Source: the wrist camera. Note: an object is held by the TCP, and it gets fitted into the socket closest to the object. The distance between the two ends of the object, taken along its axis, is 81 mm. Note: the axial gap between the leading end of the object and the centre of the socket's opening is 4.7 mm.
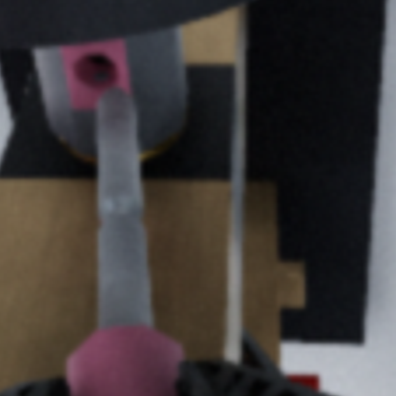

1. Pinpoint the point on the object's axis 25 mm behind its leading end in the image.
(119, 187)

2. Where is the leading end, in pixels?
(115, 94)

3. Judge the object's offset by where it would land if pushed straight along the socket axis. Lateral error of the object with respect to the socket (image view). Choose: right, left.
Right

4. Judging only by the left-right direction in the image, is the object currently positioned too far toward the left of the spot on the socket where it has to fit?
No

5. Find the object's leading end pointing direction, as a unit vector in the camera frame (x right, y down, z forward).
[-0.04, -0.43, 0.90]

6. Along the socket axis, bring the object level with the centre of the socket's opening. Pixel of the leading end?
(119, 76)

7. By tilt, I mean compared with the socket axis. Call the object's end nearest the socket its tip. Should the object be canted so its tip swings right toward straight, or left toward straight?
Right

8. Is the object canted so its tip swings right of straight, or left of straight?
Left

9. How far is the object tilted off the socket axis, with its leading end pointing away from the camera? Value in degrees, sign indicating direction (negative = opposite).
10

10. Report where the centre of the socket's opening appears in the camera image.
(96, 72)
